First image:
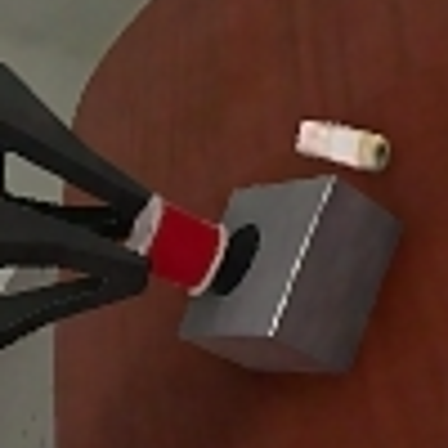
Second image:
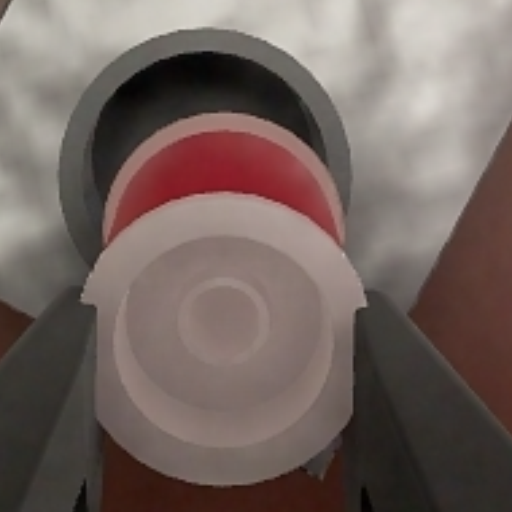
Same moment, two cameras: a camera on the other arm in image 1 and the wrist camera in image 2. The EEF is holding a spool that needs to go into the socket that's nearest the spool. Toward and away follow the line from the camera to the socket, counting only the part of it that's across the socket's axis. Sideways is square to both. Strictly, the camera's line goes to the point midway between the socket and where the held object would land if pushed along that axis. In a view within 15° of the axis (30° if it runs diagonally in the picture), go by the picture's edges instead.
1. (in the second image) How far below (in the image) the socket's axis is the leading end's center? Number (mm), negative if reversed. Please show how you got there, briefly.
Leading end at (223, 227), socket at (205, 175)
Gap along the axis ≈ 8.1 mm
Pushed straight in, it lands at (221, 214)
Its miss has a component of 39.1 px toward the bottom of the picture
Scale that way ≈ 10.01 px/mm
Offset = 39.1 / 10.01 = 3.9 mm
So: 3.9

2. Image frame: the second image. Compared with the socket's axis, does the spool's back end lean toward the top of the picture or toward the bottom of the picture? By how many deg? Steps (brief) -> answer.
Leading end at (223, 227)
20 mm back along its center line: (223, 306)
If it were straight, that would be at (232, 270)
The difference has a component of 36.6 px toward the bottom of the picture
At about 12.53 px/mm, that's 36.6 / 12.53 = 2.9 mm
Its back end leans asin(2.9 / 20) = 8° that way, so its leading end points toward the top of the picture
So: Down, 8 degrees

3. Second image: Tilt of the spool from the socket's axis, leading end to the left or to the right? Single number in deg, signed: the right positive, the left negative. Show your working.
Leading end at (223, 227)
20 mm back along its center line: (223, 306)
If it were straight, that would be at (232, 270)
The difference has a component of 8.5 px to the left
At about 12.38 px/mm, that's 8.5 / 12.38 = 0.7 mm
Its back end leans asin(0.7 / 20) = 2° that way, so its leading end points to the right
So: 2

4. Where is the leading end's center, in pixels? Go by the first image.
(209, 260)

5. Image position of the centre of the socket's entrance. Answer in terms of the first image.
(234, 259)

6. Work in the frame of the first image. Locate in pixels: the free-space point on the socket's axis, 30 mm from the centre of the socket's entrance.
(168, 222)

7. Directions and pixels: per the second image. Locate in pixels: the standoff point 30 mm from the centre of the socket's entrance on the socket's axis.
(213, 225)

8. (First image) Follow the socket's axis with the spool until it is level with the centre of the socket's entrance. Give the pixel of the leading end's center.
(226, 269)
